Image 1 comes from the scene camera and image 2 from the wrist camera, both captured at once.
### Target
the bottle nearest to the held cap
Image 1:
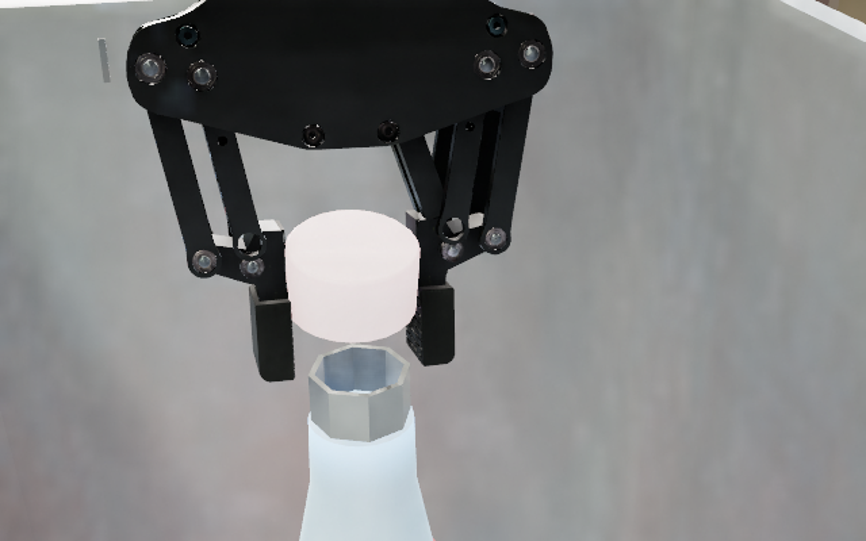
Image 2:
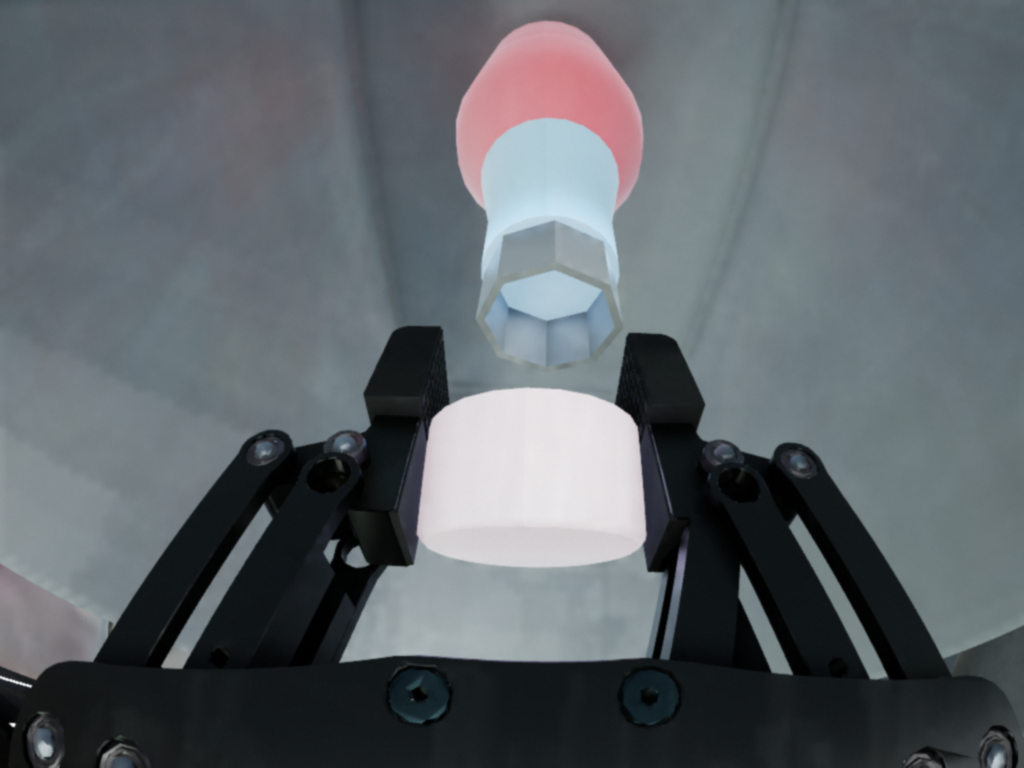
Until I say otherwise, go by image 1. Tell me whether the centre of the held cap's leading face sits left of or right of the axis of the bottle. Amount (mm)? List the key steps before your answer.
Leading end at (351, 301), bottle at (359, 369)
Gap along the axis ≈ 20.8 mm
Pushed straight on, it lands at (354, 378)
Its miss has a component of 5.7 px left
Scale that way ≈ 4.2 px/mm
Offset = 5.7 / 4.2 = 1.4 mm
Answer: left, 1.4 mm
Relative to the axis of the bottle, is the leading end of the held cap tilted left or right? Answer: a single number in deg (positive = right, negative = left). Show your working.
Leading end at (351, 301)
10 mm back along its center line: (352, 266)
If it were straight, that would be at (349, 262)
The difference has a component of 2.3 px right
At about 4.46 px/mm, that's 2.3 / 4.46 = 0.5 mm
Its back end leans asin(0.5 / 10) = 3° that way, so its leading end points left
Answer: -3
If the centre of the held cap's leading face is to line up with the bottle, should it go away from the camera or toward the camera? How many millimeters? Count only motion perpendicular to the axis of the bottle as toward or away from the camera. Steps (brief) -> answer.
Image 1: leading end at (351, 301), bottle at (359, 369)
Image 2: leading end at (533, 441), bottle at (550, 323)
Let g be the gap along the axis, d the offset away from image 1's camera, and s the offset to the right in image 1
s ≈ -1.4 mm
In image 1 it looks 15.5 mm out along the axis: 0.85 g + 0.53 d = 15.5
In image 2 it looks 16.8 mm out along the axis: 0.67 g - 0.72 d + 0.15 s = 16.8
Solving: g = 20.9 mm, d = -4.2 mm
Answer: away, 4.2 mm
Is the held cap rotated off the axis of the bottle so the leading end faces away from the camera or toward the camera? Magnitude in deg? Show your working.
Leading end at (351, 301)
10 mm back along its center line: (352, 266)
If it were straight, that would be at (349, 262)
The difference has a component of 3.0 px toward the camera
At about 1.98 px/mm, that's 3.0 / 1.98 = 1.5 mm
Its back end leans asin(1.5 / 10) = 9° that way, so its leading end points away from the camera
Answer: away, 9 degrees
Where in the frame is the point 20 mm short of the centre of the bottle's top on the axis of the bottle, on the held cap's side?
(357, 296)
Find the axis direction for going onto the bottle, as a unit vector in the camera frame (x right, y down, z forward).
[0.00, 0.89, 0.45]
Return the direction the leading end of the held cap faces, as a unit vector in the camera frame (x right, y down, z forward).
[-0.06, 0.82, 0.58]
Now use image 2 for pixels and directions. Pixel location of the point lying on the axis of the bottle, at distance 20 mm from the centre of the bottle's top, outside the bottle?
(549, 421)
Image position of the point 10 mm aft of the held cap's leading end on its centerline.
(532, 508)
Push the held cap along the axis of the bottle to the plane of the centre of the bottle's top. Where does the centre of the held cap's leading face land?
(537, 339)
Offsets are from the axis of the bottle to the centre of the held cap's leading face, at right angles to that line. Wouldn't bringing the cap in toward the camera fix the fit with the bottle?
Yes
